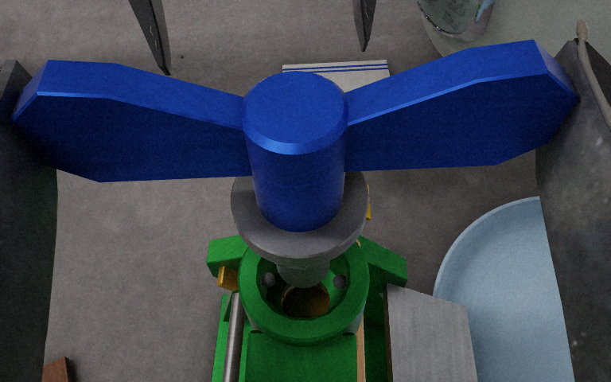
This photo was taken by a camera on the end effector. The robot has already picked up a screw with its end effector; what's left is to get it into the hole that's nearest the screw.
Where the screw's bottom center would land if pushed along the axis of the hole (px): x=303, y=265
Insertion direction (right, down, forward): [0.02, 0.54, 0.84]
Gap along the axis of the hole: 0.3 mm
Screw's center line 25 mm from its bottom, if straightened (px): x=300, y=209
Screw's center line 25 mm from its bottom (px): x=300, y=209

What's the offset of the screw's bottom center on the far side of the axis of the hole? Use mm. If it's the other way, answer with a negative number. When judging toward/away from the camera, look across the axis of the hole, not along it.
2.0

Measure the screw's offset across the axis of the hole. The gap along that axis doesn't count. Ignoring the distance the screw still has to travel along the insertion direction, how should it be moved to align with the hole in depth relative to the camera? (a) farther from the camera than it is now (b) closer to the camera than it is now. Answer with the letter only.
b
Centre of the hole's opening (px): x=303, y=274
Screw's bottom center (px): x=303, y=265
